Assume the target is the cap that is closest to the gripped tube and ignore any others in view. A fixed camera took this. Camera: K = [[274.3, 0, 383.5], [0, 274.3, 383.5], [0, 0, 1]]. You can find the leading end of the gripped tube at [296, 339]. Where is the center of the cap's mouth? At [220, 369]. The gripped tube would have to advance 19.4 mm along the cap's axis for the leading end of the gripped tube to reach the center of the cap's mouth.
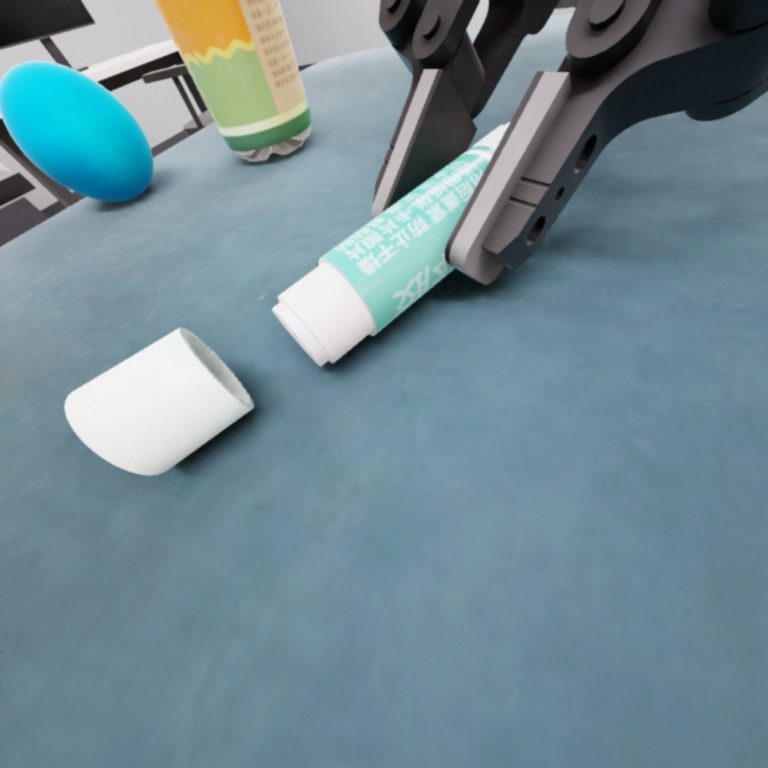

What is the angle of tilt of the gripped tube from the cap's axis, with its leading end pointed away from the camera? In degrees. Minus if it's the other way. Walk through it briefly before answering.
If it were straight, the gripped tube would be seen about 95° from end-on
It's seen about 93° from end-on
Its back end leans 95 - 93 = 2° toward the camera, so its leading end points away from the camera
Final answer: 2
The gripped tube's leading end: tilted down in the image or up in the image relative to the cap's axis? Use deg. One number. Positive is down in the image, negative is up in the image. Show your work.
Leading end at [296, 339]
50 mm back along its center line: [432, 232]
If it were straight, that would be at [434, 245]
The difference has a component of 11.4 px up in the image
At about 3.58 px/mm, that's 11.4 / 3.58 = 3.2 mm
Its back end leans asin(3.2 / 50) = 4° that way, so its leading end points down in the image
Final answer: 4
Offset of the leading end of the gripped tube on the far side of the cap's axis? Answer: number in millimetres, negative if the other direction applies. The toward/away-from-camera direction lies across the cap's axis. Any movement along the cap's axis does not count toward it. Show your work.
Leading end at [296, 339], cap at [220, 369]
Gap along the axis ≈ 19.4 mm
Pushed straight in, it lands at [230, 384]
Its miss has a component of 3.2 px toward the camera
Scale that way ≈ 0.7 px/mm
Offset = 3.2 / 0.7 = 4.6 mm
Final answer: -4.6
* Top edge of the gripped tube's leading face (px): [271, 309]
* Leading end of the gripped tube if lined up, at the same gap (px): [285, 326]
